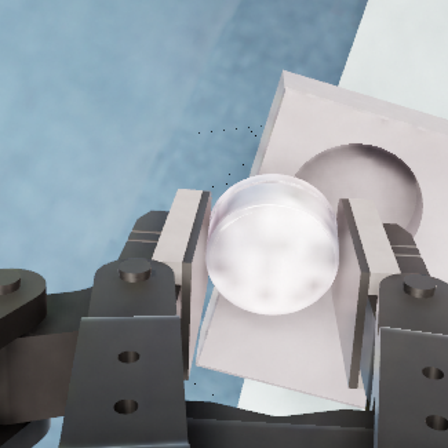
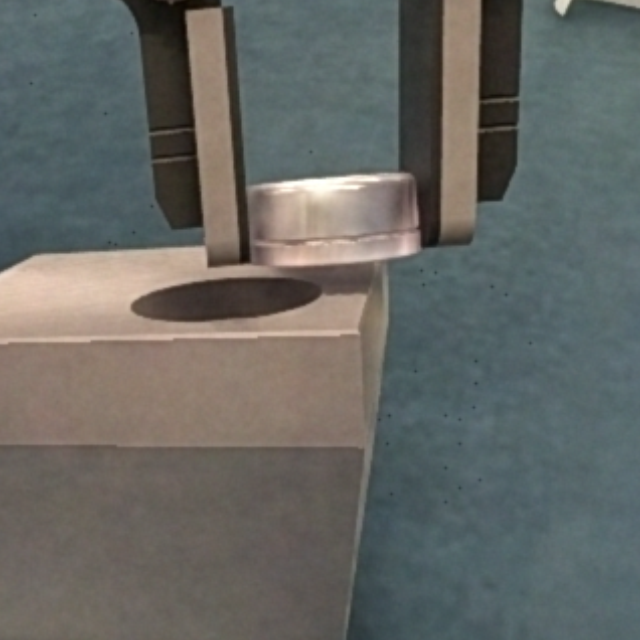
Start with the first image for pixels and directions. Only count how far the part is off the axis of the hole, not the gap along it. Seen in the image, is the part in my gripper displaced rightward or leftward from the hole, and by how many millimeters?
Leftward, 17.9 mm
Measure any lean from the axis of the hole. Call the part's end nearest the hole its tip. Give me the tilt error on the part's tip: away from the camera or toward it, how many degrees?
Toward the camera, 5.4°
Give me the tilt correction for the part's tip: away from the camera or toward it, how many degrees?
Away from the camera, 5.4°
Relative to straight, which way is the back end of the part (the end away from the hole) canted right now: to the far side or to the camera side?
Far side
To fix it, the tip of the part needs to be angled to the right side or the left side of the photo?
It needs to be angled to the left side.
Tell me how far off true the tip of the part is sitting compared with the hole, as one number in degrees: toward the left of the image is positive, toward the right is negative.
-1.7°
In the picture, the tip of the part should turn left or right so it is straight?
left
